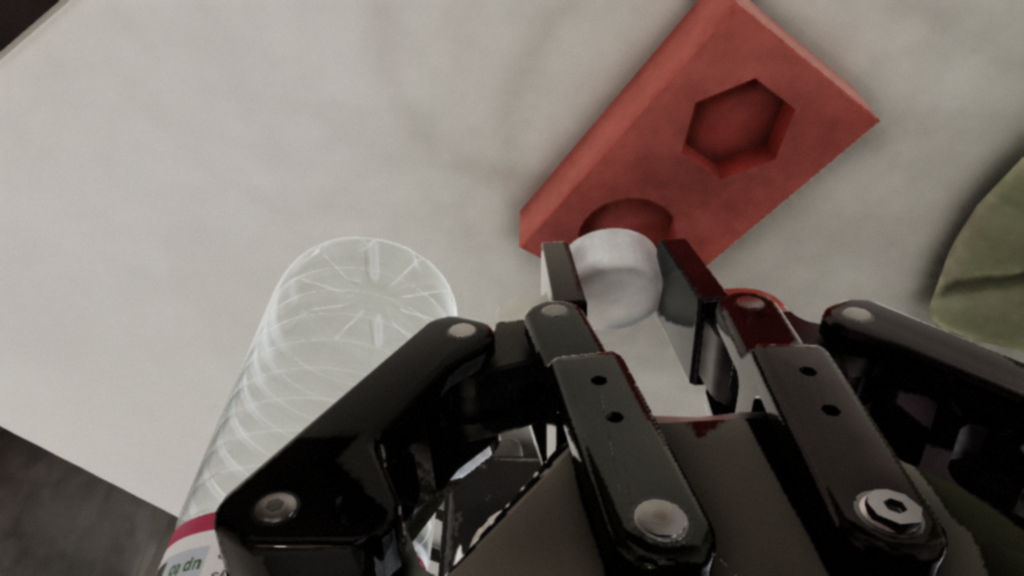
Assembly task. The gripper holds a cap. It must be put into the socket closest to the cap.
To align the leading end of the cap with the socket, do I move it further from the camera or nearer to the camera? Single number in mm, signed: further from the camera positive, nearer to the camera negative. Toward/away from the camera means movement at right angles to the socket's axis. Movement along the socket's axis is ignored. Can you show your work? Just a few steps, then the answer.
Leading end at (608, 265), socket at (626, 238)
Gap along the axis ≈ 15.3 mm
Pushed straight in, it lands at (603, 230)
Its miss has a component of 11.4 px nearer to the camera
Scale that way ≈ 2.63 px/mm
Offset = 11.4 / 2.63 = 4.3 mm
Answer: 4.3
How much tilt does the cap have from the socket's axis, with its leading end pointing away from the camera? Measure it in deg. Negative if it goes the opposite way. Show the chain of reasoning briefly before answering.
Leading end at (608, 265)
10 mm back along its center line: (612, 292)
If it were straight, that would be at (611, 290)
The difference has a component of 2.0 px further from the camera
At about 2.7 px/mm, that's 2.0 / 2.7 = 0.7 mm
Its rear end leans asin(0.7 / 10) = 4° that way, so its leading end points nearer to the camera
Answer: -4
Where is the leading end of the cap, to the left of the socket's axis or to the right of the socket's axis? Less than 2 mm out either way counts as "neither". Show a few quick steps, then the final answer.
Leading end at (608, 265), socket at (626, 238)
Gap along the axis ≈ 15.3 mm
Pushed straight in, it lands at (603, 230)
Its miss has a component of 21.6 px to the left
Scale that way ≈ 3.45 px/mm
Offset = 21.6 / 3.45 = 6.3 mm
Answer: left
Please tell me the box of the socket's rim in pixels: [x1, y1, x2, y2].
[577, 198, 677, 274]
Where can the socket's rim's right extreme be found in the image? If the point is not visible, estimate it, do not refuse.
(677, 230)
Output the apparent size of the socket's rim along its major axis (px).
100
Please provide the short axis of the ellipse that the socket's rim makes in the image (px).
75
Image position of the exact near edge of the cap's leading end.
(602, 229)
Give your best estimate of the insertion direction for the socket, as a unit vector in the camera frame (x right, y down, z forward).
[0.03, -0.69, 0.72]
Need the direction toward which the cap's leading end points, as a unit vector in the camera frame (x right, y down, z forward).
[-0.01, -0.74, 0.67]
